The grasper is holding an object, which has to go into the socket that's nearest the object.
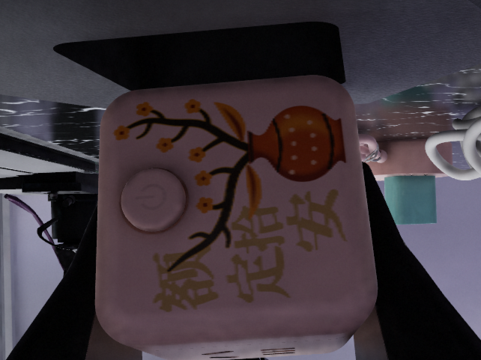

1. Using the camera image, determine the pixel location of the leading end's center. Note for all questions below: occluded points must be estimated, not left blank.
(234, 129)
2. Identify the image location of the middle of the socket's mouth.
(218, 68)
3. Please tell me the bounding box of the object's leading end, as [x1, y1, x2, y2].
[115, 67, 332, 172]
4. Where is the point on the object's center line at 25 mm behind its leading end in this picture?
(239, 218)
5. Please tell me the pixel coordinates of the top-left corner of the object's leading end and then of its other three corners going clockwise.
(115, 86), (332, 67), (321, 160), (164, 172)
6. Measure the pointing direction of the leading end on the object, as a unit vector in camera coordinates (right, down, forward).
[-0.06, -0.94, 0.34]
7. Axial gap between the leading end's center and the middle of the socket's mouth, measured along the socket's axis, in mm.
12 mm
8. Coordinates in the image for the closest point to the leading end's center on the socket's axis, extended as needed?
(220, 118)
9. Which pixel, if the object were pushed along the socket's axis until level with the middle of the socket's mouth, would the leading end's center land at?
(233, 83)
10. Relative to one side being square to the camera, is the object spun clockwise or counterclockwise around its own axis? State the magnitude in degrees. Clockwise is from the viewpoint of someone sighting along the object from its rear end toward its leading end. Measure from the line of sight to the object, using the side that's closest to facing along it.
counterclockwise, 4°
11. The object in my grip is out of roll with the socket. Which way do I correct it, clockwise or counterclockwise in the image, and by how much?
Counterclockwise, by 7°.
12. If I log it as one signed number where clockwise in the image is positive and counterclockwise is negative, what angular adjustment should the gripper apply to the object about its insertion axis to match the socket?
-7°
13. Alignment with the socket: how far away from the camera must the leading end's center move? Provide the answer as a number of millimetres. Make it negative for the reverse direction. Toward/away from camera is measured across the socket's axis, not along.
-18
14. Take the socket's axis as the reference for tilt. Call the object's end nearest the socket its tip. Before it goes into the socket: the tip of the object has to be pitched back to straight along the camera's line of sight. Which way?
Toward the lens
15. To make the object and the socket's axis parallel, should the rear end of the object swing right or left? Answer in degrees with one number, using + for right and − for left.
-1
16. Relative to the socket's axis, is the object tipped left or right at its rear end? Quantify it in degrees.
right, 1°
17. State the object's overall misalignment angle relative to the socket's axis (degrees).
18°
